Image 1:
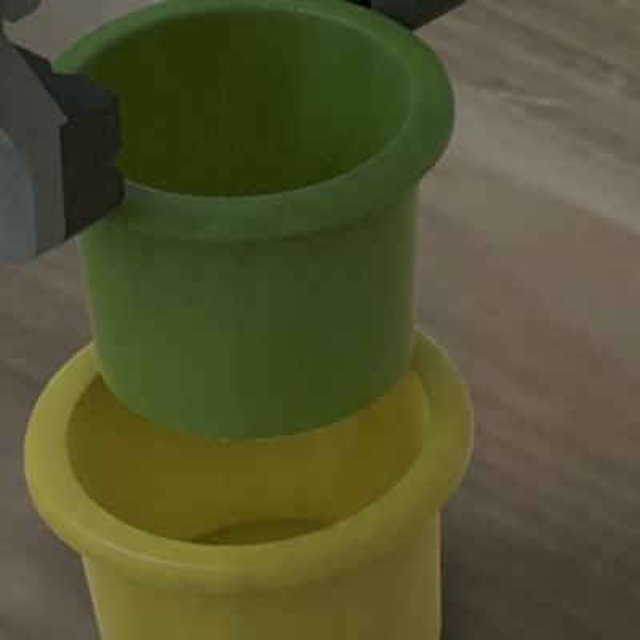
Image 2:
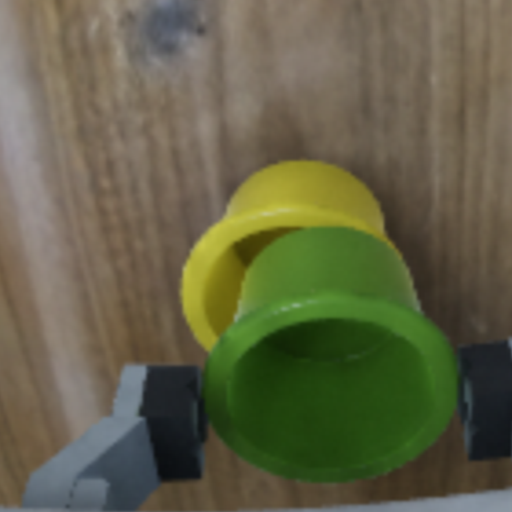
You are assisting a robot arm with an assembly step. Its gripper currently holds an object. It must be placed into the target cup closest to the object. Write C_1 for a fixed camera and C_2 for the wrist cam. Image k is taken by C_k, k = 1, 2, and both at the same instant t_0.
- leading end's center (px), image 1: (256, 346)
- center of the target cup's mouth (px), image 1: (247, 422)
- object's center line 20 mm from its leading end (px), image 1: (246, 212)
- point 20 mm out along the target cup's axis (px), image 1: (231, 294)
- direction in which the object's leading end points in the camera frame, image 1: [0.01, 0.79, 0.61]
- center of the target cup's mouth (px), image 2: (295, 306)
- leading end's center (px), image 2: (327, 296)
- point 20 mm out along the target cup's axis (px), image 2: (288, 359)
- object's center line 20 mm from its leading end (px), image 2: (329, 350)
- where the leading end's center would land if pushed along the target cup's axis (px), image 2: (328, 286)
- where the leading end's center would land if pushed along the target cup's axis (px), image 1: (259, 371)

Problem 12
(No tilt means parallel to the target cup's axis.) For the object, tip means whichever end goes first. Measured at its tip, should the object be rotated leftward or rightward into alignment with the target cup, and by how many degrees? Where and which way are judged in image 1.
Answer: Rightward, 2°

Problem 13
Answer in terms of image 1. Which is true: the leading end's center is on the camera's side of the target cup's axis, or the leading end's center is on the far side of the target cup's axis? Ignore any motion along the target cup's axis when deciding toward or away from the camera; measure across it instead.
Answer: far side

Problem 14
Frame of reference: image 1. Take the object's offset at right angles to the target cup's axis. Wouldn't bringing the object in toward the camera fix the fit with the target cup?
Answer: Yes

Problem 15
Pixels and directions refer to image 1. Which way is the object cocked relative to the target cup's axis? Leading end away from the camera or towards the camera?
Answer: towards

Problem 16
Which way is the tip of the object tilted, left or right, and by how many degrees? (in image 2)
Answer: Left, 3 degrees
